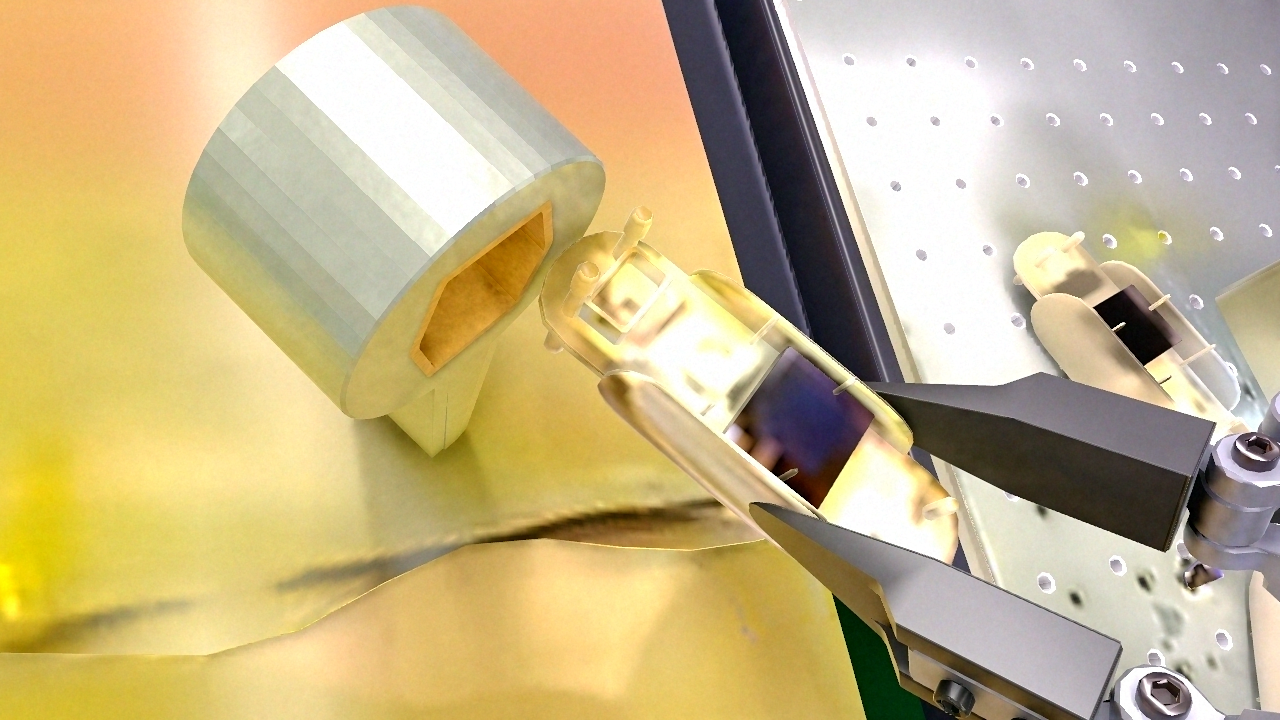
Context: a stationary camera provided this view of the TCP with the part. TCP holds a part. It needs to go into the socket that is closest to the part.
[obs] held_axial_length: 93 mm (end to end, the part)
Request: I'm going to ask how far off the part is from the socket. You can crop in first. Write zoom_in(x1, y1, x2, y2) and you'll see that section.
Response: zoom_in(420, 50, 1090, 720)
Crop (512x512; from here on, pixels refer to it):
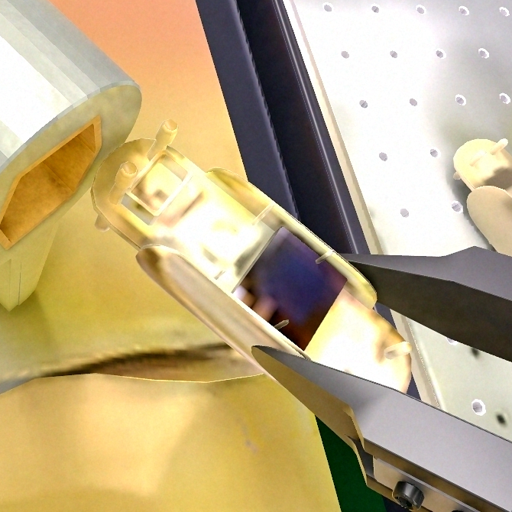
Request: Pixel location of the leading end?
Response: (106, 156)
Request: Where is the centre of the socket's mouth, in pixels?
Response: (49, 187)
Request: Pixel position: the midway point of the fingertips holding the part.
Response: (285, 303)
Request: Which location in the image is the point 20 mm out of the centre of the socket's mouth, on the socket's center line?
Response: (112, 248)
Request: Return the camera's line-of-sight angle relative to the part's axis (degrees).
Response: 80
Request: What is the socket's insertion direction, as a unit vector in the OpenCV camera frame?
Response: [-0.72, -0.69, 0.09]
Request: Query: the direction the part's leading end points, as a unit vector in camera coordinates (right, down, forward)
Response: [-0.77, -0.63, 0.02]
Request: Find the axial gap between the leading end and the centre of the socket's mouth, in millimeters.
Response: 1.1
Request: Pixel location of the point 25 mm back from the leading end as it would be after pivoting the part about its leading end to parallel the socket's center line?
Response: (179, 226)
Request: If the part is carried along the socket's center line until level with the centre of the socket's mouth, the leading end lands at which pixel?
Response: (103, 153)
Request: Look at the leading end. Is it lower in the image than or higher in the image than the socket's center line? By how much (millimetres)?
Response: 14.6 mm higher
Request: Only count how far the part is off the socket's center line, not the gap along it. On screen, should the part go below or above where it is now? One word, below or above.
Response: below
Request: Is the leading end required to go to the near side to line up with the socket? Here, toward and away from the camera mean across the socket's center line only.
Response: Yes
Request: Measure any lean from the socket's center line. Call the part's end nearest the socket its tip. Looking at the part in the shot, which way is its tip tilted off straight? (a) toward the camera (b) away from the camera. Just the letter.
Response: a
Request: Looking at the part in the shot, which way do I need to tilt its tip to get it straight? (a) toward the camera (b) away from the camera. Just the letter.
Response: b
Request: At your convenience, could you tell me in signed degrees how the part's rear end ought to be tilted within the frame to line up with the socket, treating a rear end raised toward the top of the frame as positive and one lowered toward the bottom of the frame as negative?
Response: -5°
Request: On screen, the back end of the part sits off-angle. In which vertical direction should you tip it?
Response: Down
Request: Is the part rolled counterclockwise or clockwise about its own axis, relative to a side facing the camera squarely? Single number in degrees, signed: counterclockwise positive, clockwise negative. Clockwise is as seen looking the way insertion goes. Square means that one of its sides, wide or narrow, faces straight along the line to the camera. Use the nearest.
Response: -30
